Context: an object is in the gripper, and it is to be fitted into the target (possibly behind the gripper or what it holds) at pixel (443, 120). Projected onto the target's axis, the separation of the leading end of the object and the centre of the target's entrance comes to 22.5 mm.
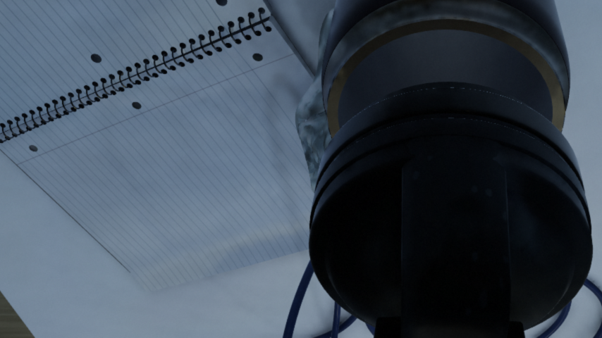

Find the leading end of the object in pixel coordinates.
(445, 173)

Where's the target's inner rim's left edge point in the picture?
(337, 122)

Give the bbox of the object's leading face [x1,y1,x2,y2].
[334, 81, 561, 248]

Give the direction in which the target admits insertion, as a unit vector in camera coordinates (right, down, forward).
[0.11, -0.64, 0.76]

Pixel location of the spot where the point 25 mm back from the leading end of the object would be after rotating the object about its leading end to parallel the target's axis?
(446, 234)

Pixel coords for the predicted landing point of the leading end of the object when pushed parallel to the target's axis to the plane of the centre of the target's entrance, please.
(445, 127)

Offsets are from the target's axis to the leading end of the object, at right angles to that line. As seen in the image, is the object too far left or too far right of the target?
Too far right

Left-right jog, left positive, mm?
1 mm

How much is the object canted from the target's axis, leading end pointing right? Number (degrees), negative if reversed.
0

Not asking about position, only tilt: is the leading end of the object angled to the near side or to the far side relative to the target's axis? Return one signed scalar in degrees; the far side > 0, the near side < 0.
0

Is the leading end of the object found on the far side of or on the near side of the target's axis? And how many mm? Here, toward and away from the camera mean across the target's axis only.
3 mm to the far side

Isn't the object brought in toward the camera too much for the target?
No
